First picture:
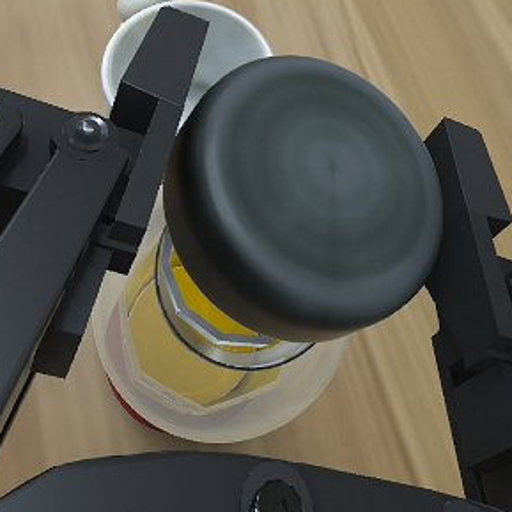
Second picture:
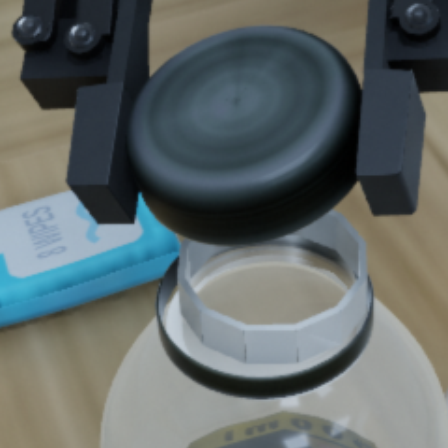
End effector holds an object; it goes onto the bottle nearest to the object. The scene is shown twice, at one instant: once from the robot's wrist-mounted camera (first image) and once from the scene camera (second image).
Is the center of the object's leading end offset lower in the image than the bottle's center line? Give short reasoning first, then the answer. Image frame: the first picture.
Bottom at [293, 199], bottle at [253, 247]
Gap along the axis ≈ 27.8 mm
Pushed straight on, it lands at [263, 240]
Its miss has a component of 8.0 px toward the top of the picture
Scale that way ≈ 5.06 px/mm
Offset = 8.0 / 5.06 = 1.6 mm
Answer: no
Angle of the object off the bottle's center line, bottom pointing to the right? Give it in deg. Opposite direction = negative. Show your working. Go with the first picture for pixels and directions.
Bottom at [293, 199]
10 mm back along its center line: [323, 174]
If it were straight, that would be at [309, 179]
The difference has a component of 15.2 px to the right
At about 6.87 px/mm, that's 15.2 / 6.87 = 2.2 mm
Its tail end leans asin(2.2 / 10) = 13° that way, so its bottom points to the left
Answer: -13
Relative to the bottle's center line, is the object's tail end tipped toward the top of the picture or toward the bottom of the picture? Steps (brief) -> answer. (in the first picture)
Bottom at [293, 199]
10 mm back along its center line: [323, 174]
If it were straight, that would be at [309, 179]
The difference has a component of 6.1 px toward the top of the picture
At about 6.74 px/mm, that's 6.1 / 6.74 = 0.9 mm
Its tail end leans asin(0.9 / 10) = 5° that way, so its bottom points toward the bottom of the picture
Answer: up
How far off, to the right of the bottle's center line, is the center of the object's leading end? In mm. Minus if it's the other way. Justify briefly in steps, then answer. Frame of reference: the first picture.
Bottom at [293, 199], bottle at [253, 247]
Gap along the axis ≈ 27.8 mm
Pushed straight on, it lands at [263, 240]
Its miss has a component of 9.8 px to the right
Scale that way ≈ 4.96 px/mm
Offset = 9.8 / 4.96 = 2.0 mm
Answer: +2.0
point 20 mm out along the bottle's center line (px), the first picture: [272, 221]
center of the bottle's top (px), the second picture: [271, 260]
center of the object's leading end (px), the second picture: [255, 153]
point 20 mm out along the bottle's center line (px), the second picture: [268, 180]
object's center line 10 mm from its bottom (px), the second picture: [240, 113]
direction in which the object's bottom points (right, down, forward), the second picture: [0.23, 0.67, 0.71]
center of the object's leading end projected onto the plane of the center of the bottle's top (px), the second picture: [261, 267]
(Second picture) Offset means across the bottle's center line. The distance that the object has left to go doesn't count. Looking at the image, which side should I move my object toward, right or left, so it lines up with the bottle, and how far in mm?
Right, 2.0 mm
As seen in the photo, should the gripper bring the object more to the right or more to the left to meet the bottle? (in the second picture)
It should bring it more to the right.
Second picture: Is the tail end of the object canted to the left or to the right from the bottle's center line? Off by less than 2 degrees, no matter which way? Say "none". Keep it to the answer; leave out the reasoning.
left
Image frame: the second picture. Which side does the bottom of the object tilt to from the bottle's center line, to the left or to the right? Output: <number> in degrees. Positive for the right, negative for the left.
+13
